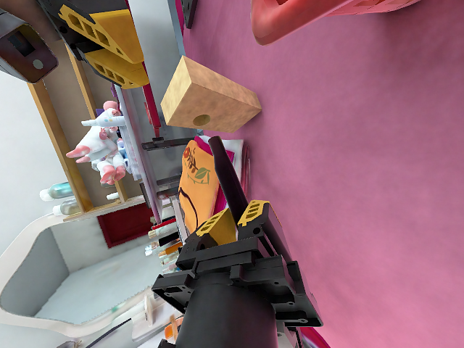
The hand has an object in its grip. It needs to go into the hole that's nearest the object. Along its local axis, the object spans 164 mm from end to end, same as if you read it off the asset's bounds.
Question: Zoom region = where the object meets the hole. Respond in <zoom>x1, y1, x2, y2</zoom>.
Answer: <zoom>170, 90, 280, 200</zoom>
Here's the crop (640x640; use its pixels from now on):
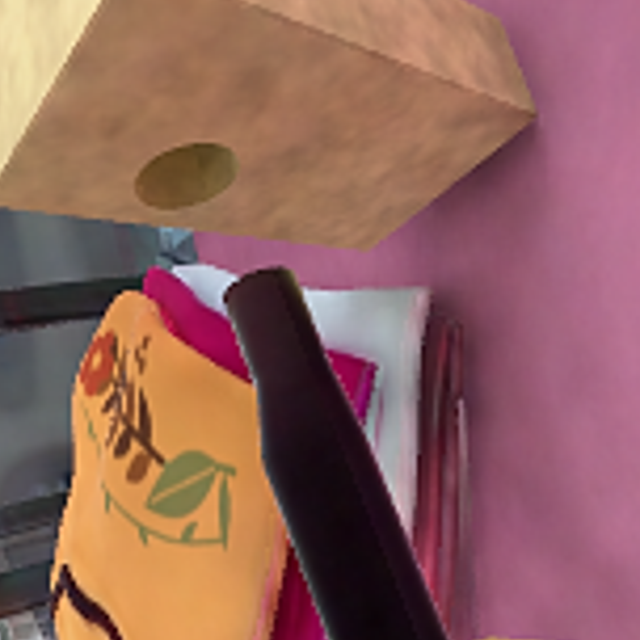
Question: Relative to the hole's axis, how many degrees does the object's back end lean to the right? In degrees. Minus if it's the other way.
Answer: 1
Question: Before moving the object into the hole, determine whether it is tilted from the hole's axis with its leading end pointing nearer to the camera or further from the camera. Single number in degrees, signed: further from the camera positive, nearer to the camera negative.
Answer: 0
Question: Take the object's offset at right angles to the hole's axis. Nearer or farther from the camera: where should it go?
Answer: nearer
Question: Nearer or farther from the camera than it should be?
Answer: farther
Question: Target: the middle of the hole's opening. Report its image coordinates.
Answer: (187, 178)
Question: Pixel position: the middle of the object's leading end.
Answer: (258, 284)
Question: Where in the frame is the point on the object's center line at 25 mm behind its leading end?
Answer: (293, 385)
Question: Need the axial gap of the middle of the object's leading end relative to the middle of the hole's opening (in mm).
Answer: 25.3 mm
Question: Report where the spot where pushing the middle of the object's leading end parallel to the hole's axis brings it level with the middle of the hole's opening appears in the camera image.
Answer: (224, 184)
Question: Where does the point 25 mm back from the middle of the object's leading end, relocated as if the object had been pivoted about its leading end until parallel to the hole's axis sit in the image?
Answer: (292, 385)
